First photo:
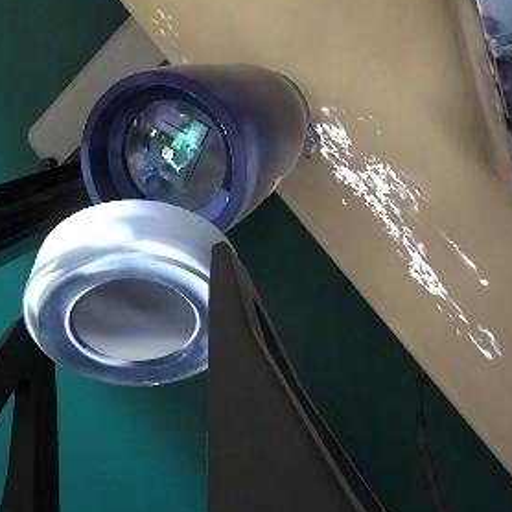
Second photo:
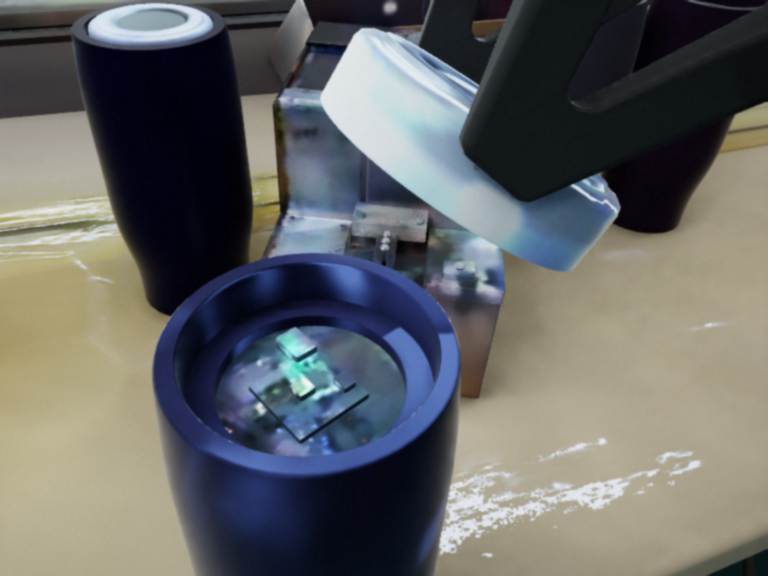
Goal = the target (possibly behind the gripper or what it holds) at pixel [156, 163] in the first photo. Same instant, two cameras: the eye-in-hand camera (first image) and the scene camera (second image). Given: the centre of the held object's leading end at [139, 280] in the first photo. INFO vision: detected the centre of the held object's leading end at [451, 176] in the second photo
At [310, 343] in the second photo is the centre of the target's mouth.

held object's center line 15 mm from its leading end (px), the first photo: [134, 324]
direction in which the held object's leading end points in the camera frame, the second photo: [-0.53, 0.76, 0.38]
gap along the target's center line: 43.3 mm
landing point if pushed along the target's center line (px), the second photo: [430, 330]
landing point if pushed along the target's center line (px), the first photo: [194, 231]
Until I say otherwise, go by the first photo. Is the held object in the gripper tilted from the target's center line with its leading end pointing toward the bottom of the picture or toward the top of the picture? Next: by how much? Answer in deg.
up, 22 degrees
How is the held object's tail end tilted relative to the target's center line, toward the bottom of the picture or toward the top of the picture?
down
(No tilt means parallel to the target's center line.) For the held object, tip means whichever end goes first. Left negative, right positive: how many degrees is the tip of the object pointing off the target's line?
-21°
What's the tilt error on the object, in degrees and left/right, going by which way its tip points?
21° left
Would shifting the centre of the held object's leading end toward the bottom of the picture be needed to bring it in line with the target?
no
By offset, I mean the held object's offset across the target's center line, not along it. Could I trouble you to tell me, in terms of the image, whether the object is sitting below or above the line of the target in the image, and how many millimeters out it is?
Below, 24.9 mm
